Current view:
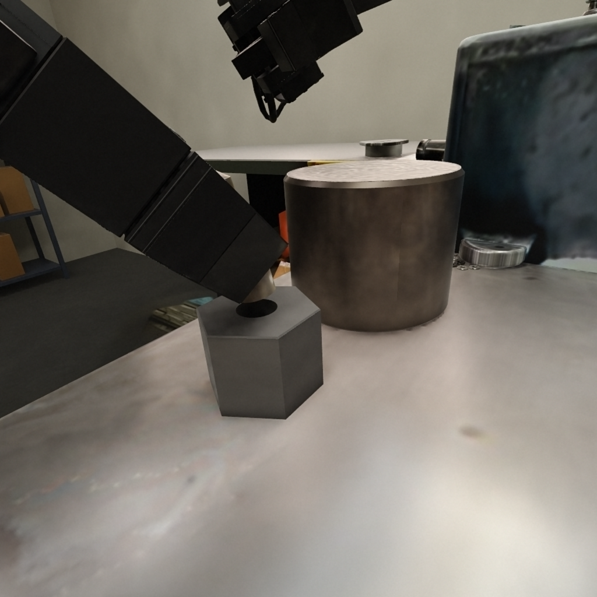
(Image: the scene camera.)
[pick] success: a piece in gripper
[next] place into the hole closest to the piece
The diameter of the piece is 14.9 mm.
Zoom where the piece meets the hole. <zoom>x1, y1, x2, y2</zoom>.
<zoom>130, 170, 340, 380</zoom>
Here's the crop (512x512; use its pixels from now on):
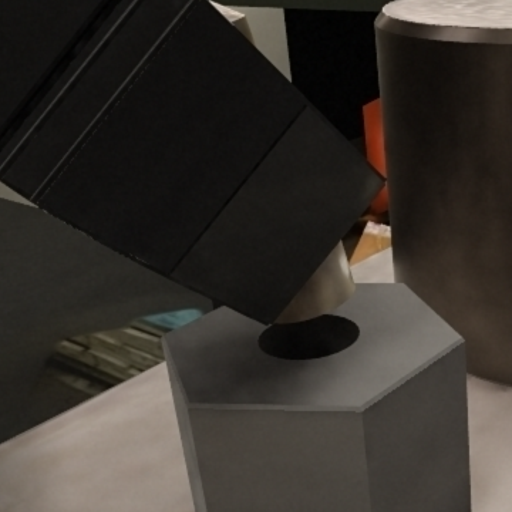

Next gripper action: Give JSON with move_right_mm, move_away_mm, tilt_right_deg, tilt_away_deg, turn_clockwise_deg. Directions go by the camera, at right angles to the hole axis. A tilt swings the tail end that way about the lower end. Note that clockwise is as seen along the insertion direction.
{"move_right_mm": -0.5, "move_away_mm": -0.1, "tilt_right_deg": 11, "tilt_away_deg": -1, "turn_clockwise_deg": 0}

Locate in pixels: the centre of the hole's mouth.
x=309, y=335

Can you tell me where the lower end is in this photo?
x=307, y=298

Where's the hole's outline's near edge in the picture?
x=311, y=359

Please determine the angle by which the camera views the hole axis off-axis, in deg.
64°

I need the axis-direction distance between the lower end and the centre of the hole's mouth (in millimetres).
6.2 mm

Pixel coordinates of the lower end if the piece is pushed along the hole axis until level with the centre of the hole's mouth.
x=312, y=335

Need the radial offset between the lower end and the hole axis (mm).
0.5 mm
